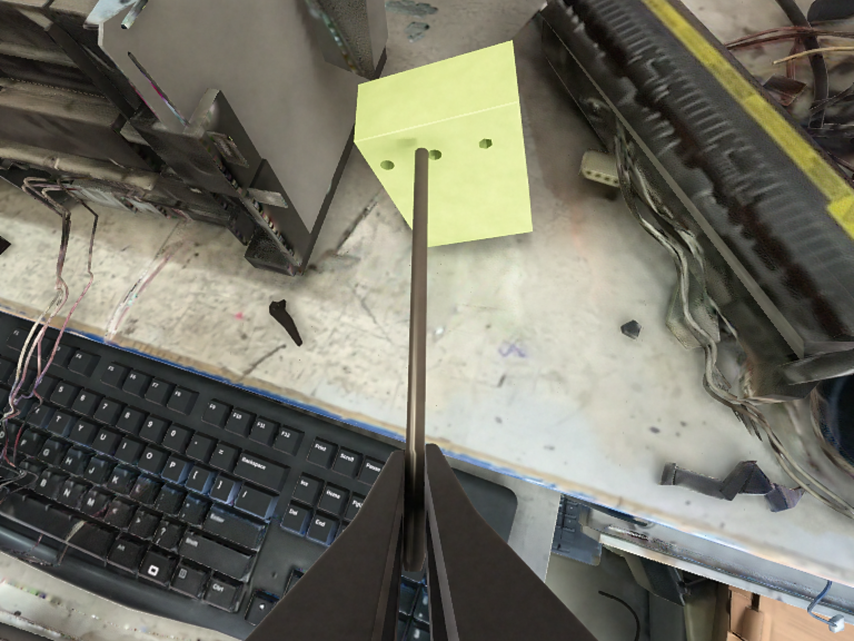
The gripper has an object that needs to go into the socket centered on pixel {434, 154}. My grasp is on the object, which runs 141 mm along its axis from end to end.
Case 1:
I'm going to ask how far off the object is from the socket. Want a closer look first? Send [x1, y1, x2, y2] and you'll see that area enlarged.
[360, 80, 490, 210]
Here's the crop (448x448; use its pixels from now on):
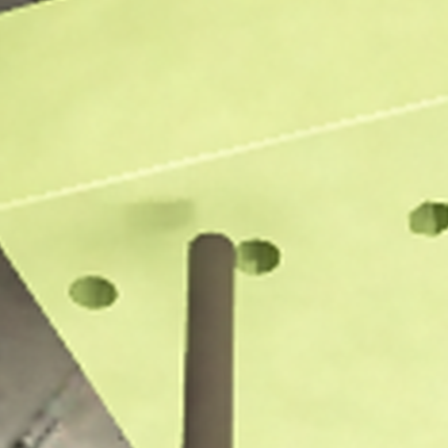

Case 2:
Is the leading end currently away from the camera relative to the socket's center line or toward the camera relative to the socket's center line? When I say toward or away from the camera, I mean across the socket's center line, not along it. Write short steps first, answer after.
Leading end at [211, 250], socket at [255, 257]
Gap along the axis ≈ 7.7 mm
Pushed straight in, it lands at [212, 196]
Its miss has a component of 60.7 px toward the camera
Scale that way ≈ 6.12 px/mm
Offset = 60.7 / 6.12 = 9.9 mm
Answer: toward

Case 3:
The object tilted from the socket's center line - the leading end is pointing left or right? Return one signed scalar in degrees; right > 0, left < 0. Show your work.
Leading end at [211, 250]
20 mm back along its center line: [208, 390]
If it were straight, that would be at [210, 399]
The difference has a component of 1.1 px left
At about 9.14 px/mm, that's 1.1 / 9.14 = 0.1 mm
Its back end leans asin(0.1 / 20) = 0° that way
Answer: 0

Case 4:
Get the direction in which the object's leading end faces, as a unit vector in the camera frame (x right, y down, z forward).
[0.01, -0.92, 0.38]

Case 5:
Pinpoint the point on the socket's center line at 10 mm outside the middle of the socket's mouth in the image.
[256, 324]
